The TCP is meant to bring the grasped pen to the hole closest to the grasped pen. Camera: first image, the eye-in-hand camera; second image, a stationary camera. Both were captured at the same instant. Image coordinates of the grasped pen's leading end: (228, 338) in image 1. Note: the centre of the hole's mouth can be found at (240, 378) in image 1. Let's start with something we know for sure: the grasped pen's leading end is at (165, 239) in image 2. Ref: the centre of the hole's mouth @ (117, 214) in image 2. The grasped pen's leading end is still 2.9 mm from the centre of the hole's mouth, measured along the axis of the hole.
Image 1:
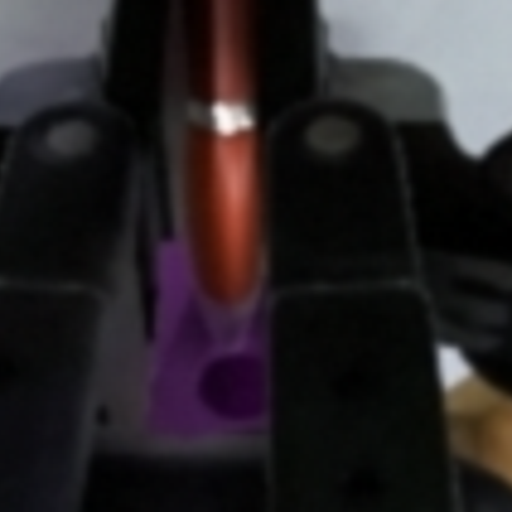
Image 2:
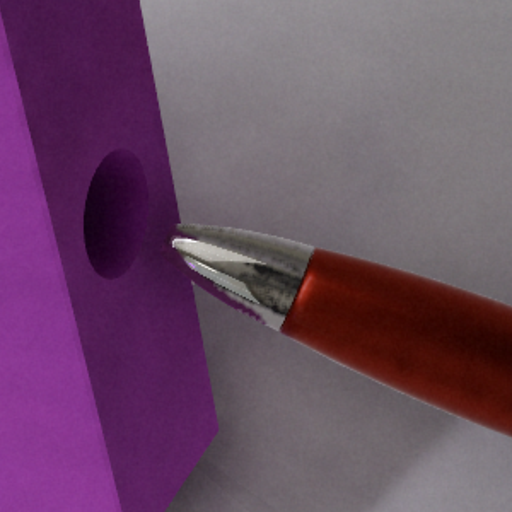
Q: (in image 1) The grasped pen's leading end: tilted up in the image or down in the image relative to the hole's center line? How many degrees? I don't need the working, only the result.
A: Down, 28°
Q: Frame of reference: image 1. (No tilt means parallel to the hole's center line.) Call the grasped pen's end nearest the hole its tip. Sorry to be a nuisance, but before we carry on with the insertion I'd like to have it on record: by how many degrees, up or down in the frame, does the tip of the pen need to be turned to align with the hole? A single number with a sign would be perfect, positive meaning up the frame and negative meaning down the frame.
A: +28°
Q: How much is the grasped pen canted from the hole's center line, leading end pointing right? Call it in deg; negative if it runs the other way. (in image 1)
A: 1
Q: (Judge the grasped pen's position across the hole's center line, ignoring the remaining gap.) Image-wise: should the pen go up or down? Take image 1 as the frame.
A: Down
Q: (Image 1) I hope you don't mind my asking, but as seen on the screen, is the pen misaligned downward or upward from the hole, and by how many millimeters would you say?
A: Upward, 6 mm
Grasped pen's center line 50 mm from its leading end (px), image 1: (227, 115)
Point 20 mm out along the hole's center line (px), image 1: (243, 363)
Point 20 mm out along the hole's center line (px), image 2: (293, 234)
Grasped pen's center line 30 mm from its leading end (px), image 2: (428, 342)
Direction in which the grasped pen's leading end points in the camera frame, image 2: [-0.92, -0.37, 0.15]
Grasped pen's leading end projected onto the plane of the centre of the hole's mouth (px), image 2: (141, 236)
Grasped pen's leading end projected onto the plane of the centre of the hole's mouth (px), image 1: (228, 340)
